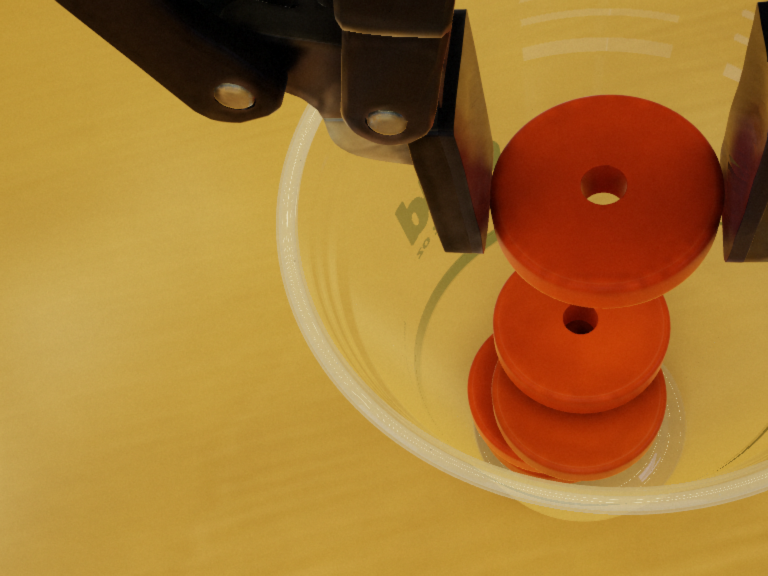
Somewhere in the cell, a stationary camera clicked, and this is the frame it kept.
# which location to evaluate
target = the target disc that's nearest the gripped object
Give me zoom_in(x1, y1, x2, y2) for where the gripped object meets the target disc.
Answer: zoom_in(348, 60, 768, 480)
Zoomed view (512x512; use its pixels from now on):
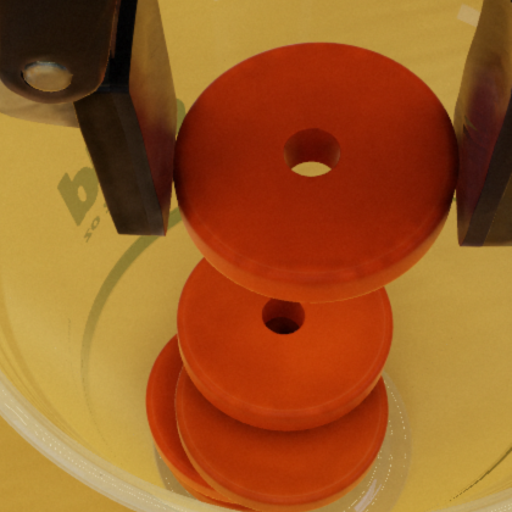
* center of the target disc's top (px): x=283, y=314
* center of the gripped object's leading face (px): x=310, y=184
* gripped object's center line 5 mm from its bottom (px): x=311, y=167
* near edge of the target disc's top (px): x=272, y=414
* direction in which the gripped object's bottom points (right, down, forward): [0.21, 0.41, 0.89]
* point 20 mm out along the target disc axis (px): x=288, y=263
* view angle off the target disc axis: 25 degrees
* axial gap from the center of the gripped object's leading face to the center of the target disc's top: 42.0 mm
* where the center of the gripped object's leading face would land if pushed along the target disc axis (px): x=295, y=308

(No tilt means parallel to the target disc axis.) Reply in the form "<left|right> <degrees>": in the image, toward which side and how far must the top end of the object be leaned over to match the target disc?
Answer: right 3

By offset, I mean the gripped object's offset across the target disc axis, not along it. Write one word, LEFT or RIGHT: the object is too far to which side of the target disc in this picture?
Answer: RIGHT

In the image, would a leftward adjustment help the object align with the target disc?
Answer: Yes

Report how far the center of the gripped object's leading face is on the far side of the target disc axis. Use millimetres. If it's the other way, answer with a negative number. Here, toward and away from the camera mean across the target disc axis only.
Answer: 1.5

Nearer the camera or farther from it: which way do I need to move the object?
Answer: Nearer the camera.

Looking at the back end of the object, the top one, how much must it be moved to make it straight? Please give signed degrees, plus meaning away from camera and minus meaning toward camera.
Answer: +2°
